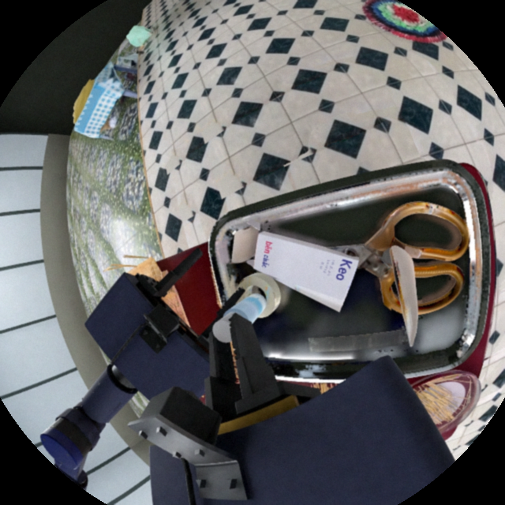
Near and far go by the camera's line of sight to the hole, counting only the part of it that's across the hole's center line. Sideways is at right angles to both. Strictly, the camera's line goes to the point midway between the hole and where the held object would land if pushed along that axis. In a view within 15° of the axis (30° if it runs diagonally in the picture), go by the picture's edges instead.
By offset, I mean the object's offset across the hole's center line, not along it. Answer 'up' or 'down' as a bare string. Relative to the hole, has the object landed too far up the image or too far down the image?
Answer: down
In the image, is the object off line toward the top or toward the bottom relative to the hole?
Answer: Toward the bottom
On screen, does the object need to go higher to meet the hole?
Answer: Yes
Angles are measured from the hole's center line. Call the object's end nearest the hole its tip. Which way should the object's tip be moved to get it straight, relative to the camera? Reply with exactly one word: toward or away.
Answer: toward
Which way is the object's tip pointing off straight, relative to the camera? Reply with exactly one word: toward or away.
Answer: away
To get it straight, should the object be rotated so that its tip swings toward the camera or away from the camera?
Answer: Toward the camera
